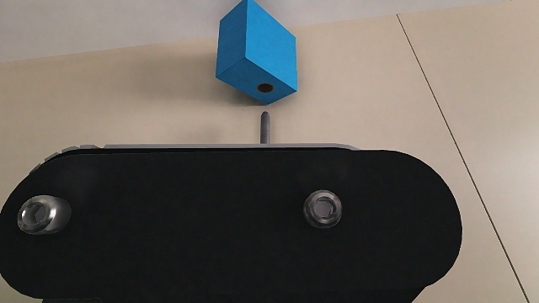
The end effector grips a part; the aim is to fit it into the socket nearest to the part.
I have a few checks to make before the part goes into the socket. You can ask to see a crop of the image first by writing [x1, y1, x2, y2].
[220, 60, 320, 160]
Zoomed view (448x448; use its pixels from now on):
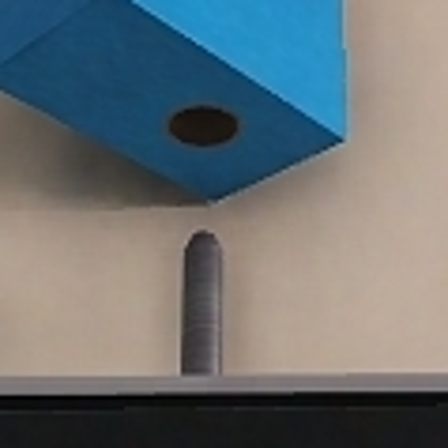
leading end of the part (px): (203, 237)
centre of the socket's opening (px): (203, 126)
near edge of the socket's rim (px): (203, 107)
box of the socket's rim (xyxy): [169, 107, 237, 145]
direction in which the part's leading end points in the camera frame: [0.00, -0.90, 0.43]
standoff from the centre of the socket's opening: 2.29 cm
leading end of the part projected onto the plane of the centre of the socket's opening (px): (204, 134)
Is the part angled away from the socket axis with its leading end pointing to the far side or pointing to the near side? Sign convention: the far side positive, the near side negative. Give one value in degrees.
6
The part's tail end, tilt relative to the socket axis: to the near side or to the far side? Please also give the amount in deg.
6° to the near side
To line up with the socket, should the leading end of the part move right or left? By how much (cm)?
0.02 cm left
